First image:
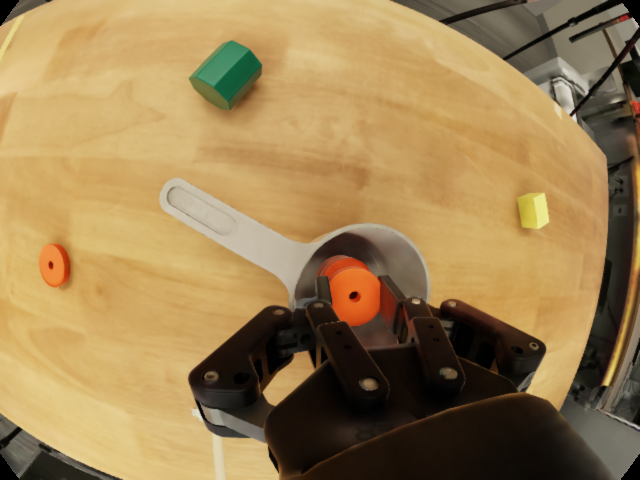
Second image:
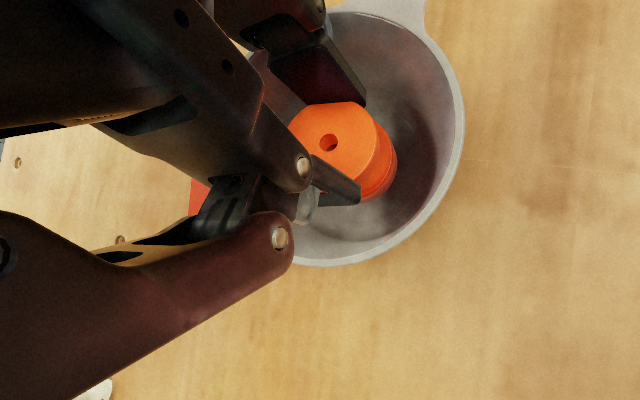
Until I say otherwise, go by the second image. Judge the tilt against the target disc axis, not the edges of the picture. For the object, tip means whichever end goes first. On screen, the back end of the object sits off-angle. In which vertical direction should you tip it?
Down
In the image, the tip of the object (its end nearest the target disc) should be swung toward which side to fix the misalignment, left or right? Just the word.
right
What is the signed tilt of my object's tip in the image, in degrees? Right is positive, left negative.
-3.1°
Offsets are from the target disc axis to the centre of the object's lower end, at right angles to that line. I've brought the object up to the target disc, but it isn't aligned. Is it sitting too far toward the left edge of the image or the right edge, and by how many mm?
The left edge, 4.1 mm
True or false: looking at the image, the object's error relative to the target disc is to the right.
False
